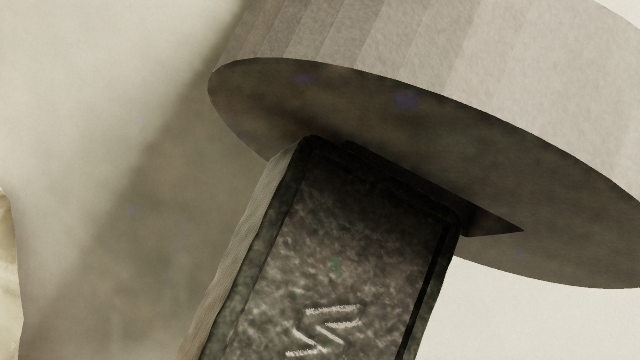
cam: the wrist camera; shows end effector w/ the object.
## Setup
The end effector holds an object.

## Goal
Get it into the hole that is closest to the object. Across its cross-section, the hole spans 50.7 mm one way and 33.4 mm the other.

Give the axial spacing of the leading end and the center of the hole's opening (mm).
1.8

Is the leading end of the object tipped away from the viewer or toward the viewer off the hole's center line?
away

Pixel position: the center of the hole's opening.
[414, 194]

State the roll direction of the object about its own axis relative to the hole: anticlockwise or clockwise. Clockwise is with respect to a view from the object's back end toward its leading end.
clockwise

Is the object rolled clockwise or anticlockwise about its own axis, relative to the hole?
clockwise

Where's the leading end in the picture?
[365, 180]

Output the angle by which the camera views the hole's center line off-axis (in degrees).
74.6

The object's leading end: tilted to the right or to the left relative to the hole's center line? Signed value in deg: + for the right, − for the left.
-1.4

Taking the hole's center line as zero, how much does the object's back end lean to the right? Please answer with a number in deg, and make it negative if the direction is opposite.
1.4

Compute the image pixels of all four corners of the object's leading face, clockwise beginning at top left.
[277, 152], [312, 128], [464, 212], [406, 220]

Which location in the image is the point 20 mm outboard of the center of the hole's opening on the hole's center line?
[385, 261]

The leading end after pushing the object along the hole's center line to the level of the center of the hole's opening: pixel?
[368, 174]

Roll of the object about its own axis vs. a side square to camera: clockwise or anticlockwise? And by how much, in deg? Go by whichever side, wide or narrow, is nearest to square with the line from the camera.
18.9° clockwise
